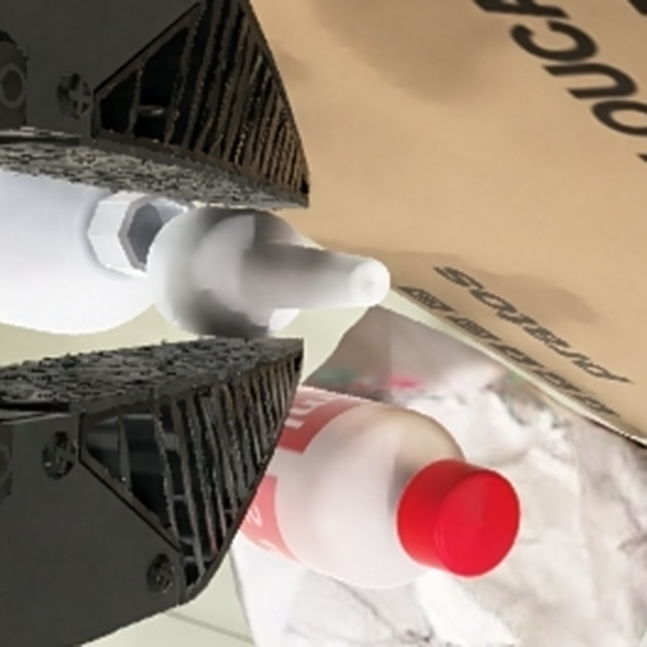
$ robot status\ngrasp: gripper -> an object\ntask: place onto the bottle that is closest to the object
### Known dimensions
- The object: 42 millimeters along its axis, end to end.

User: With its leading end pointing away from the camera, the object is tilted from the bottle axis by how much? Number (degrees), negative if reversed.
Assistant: -1
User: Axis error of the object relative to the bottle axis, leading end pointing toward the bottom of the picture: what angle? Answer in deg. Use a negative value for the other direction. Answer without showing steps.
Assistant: 1
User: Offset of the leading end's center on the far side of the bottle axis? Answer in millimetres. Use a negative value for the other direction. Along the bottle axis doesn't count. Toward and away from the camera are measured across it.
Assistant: -3.3
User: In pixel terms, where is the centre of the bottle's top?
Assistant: (162, 234)
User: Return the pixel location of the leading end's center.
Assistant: (206, 270)
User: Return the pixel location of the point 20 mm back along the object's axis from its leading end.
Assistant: (279, 275)
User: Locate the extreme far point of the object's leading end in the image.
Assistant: (264, 275)
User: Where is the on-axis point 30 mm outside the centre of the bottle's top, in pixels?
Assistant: (257, 241)
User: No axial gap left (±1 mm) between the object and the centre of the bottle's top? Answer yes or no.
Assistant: no
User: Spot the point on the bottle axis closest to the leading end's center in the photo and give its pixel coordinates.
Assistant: (230, 239)
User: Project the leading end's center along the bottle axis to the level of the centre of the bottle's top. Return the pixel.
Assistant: (139, 263)
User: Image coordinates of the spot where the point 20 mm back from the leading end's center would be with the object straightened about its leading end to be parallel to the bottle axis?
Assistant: (275, 278)
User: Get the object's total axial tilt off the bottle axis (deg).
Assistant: 2
